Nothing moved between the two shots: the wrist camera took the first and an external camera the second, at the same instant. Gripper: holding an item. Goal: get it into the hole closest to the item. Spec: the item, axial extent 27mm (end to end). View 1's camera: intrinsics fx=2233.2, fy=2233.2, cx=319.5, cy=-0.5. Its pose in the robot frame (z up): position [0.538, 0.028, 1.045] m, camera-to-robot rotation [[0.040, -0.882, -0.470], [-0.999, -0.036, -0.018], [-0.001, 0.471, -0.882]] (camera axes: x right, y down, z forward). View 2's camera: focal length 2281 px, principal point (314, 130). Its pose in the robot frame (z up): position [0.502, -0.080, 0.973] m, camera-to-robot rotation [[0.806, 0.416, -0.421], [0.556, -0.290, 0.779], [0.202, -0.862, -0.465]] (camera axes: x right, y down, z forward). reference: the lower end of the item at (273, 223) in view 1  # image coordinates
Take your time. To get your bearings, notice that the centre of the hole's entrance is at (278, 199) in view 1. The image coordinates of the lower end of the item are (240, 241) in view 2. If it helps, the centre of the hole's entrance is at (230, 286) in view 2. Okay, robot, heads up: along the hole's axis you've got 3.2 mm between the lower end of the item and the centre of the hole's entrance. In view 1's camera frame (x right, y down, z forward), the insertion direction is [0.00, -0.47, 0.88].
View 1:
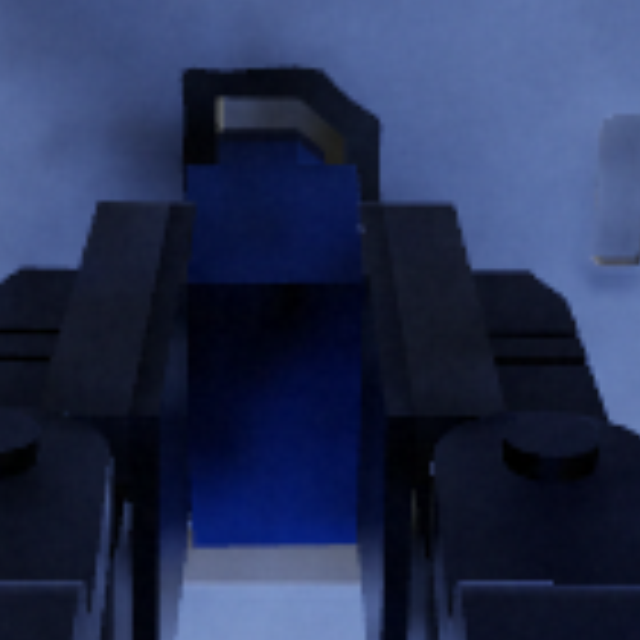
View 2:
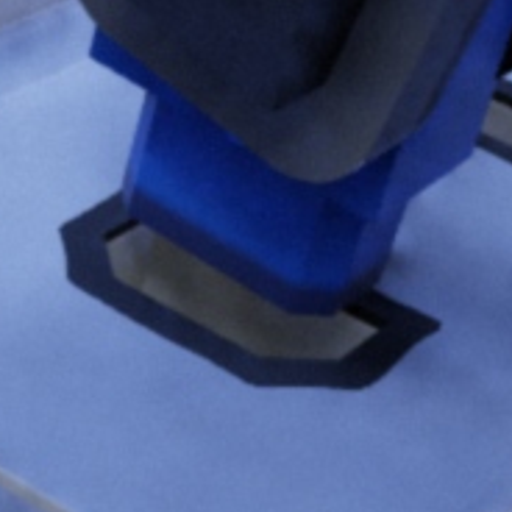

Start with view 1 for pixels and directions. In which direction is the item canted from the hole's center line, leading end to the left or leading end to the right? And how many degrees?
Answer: Left, 0.9°

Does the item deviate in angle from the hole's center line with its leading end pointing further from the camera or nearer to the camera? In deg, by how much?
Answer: Further, 4.7°

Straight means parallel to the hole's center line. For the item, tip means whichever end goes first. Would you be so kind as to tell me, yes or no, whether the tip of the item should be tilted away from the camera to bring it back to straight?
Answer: No

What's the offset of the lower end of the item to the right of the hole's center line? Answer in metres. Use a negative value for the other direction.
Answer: -0.0003

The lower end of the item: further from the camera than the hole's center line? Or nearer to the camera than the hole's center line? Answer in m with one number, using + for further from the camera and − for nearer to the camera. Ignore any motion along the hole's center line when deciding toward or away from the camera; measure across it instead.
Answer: 0.0001
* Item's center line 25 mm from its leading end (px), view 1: (273, 403)
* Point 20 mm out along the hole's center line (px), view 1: (273, 352)
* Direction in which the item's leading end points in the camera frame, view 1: [-0.02, -0.40, 0.92]
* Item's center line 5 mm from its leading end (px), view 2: (260, 177)
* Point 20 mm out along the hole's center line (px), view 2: (291, 9)
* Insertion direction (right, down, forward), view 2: [-0.20, 0.86, 0.46]
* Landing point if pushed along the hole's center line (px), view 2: (231, 283)
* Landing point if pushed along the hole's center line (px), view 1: (274, 200)

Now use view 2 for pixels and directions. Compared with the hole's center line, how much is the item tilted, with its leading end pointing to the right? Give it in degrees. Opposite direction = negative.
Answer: -3.6

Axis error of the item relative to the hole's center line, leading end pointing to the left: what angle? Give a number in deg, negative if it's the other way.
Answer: 3.6
